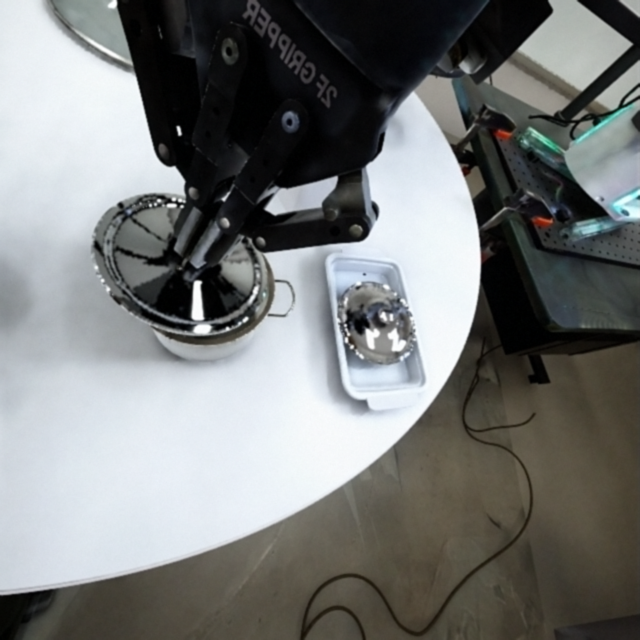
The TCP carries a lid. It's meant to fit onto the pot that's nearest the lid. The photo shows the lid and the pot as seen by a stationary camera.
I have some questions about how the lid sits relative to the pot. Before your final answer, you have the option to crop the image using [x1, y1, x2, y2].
[0, 50, 340, 390]
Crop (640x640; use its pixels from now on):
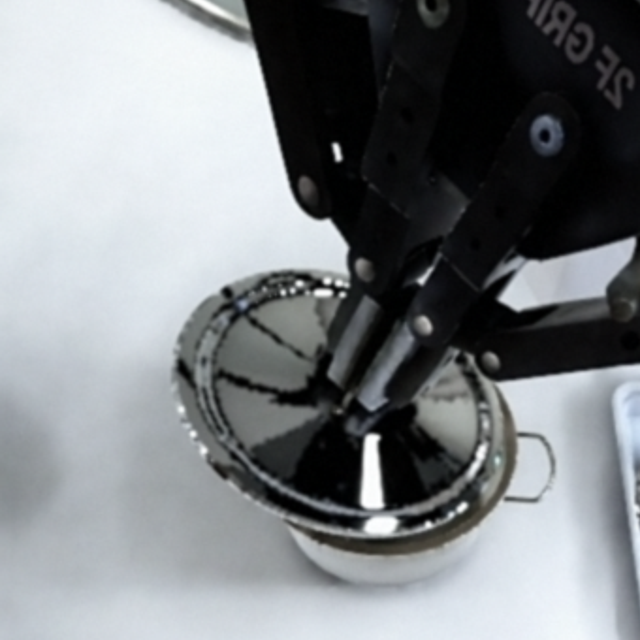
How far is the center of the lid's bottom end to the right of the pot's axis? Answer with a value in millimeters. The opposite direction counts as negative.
-8.9
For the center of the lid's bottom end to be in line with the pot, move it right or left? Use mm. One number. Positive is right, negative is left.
8.9
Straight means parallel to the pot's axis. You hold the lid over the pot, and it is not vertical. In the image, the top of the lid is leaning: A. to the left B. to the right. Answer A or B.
B
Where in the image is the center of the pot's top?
[391, 432]
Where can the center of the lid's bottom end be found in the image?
[362, 397]
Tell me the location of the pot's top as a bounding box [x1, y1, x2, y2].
[238, 326, 518, 556]
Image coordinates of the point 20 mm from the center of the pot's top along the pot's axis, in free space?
[391, 404]
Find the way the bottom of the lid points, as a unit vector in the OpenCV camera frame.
[-0.56, 0.38, 0.73]
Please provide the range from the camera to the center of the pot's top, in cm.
22.0 cm
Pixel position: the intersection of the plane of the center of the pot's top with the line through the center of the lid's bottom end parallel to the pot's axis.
[365, 431]
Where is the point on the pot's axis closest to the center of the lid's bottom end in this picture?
[391, 399]
